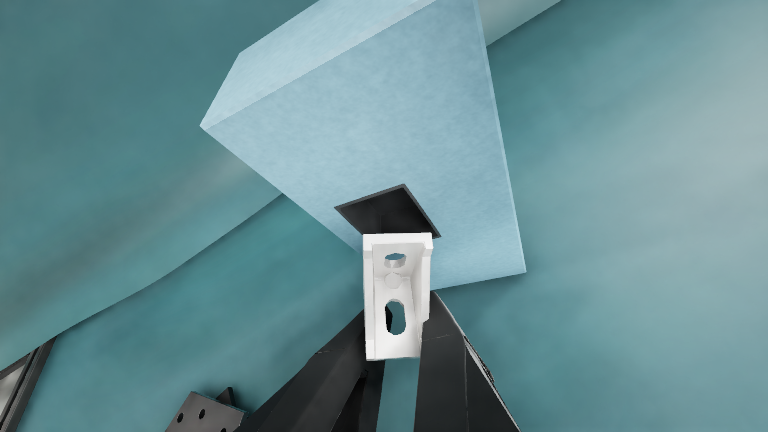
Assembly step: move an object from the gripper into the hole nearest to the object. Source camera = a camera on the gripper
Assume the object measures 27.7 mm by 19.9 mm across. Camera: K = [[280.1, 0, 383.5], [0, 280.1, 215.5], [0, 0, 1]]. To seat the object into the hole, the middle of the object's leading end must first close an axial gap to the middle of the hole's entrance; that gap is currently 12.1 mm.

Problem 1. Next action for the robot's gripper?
Turn the object 28° counterclockwise, as seen from its tail end. Then guide it straight in.
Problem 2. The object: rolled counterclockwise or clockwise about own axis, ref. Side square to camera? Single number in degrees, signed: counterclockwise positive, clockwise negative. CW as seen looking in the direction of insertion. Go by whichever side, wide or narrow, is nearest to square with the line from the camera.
-6
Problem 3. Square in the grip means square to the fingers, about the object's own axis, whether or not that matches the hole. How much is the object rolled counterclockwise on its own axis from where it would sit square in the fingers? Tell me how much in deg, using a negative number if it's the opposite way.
-29
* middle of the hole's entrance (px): (391,223)
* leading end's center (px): (393,255)
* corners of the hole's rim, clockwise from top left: (336,209), (405,186), (438,235), (381,250)
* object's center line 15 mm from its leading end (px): (397,303)
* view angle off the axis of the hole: 57°
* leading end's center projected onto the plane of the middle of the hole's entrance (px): (392,222)
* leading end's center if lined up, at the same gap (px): (392,255)
